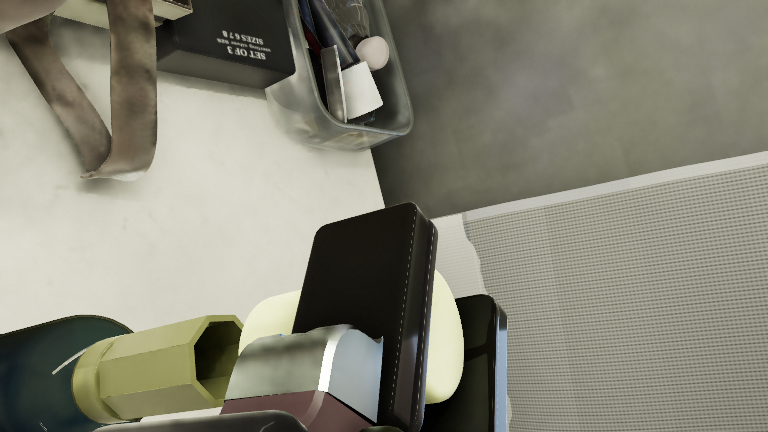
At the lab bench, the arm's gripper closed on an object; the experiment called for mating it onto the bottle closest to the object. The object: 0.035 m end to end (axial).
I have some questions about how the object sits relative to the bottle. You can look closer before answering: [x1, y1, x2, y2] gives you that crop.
[60, 22, 470, 432]
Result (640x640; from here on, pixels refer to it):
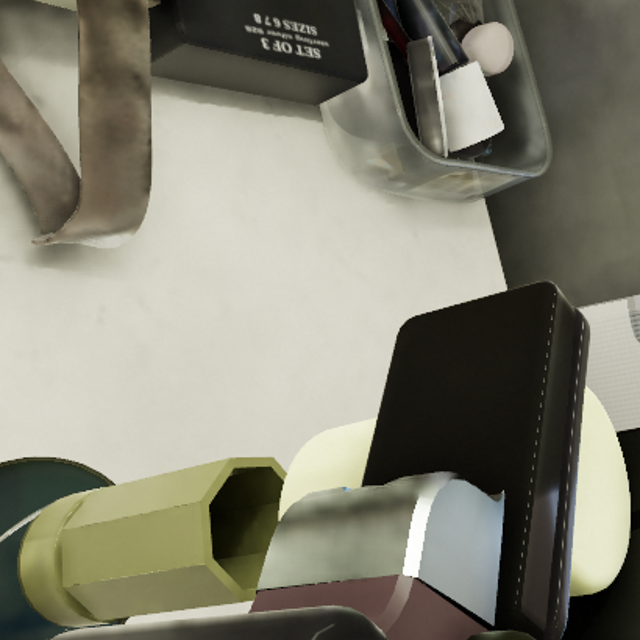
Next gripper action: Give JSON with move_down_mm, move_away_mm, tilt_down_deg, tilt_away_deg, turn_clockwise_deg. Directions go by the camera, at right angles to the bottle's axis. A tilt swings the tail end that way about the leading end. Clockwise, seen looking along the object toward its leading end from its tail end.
{"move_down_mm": -1.6, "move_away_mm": 2.4, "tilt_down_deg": 1, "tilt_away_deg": -3, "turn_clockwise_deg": 0}
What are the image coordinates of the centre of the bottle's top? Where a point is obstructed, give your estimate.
[258, 527]
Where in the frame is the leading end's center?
[342, 525]
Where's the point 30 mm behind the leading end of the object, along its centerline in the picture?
[548, 486]
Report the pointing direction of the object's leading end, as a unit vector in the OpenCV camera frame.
[-0.86, 0.25, 0.45]
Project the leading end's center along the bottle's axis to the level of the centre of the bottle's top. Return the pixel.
[246, 541]
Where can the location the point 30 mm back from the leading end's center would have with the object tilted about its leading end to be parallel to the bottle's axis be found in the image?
[542, 490]
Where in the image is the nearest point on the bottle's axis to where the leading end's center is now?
[353, 510]
